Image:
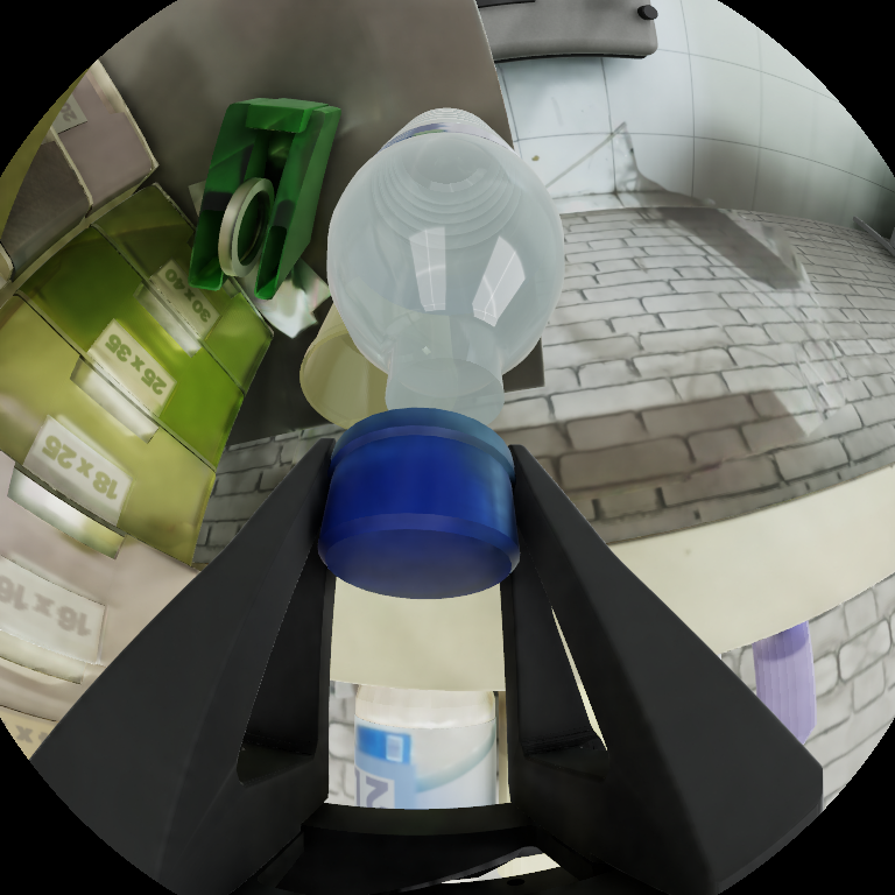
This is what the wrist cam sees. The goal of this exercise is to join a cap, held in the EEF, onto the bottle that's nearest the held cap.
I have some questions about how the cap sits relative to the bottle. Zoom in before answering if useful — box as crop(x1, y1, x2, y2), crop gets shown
crop(280, 240, 630, 590)
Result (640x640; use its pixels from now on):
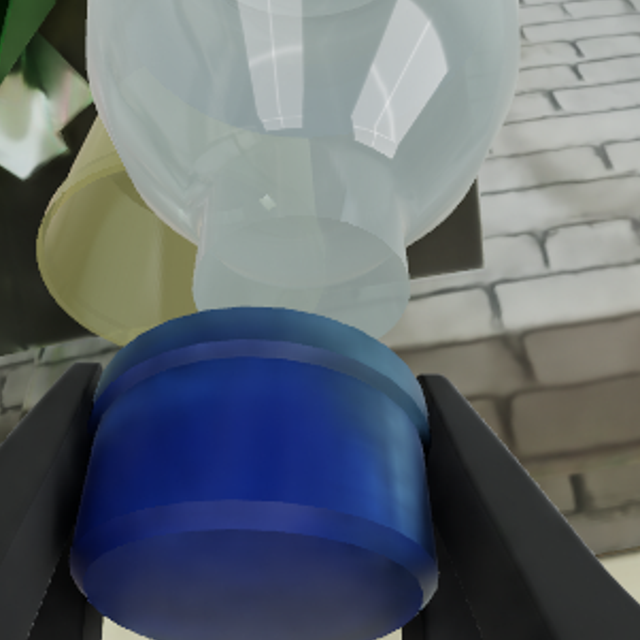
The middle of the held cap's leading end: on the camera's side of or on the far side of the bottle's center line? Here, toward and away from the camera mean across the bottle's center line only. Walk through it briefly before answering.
Leading end at (259, 430), bottle at (301, 296)
Gap along the axis ≈ 17.4 mm
Pushed straight on, it lands at (265, 303)
Its miss has a component of 8.2 px away from the camera
Scale that way ≈ 5.39 px/mm
Offset = 8.2 / 5.39 = 1.5 mm
Answer: Far side
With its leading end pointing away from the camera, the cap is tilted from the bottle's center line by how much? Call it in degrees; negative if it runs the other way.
8
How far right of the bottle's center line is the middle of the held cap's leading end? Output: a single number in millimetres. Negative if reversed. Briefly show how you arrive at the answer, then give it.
Leading end at (259, 430), bottle at (301, 296)
Gap along the axis ≈ 17.4 mm
Pushed straight on, it lands at (265, 303)
Its miss has a component of 35.7 px left
Scale that way ≈ 8.33 px/mm
Offset = 35.7 / 8.33 = 4.3 mm
Answer: -4.3
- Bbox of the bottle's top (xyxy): [191, 217, 410, 358]
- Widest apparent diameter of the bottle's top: 219 px
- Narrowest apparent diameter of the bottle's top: 142 px
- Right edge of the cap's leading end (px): (424, 433)
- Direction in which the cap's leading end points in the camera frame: [-0.01, -0.75, 0.66]
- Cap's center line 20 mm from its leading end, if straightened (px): (253, 617)
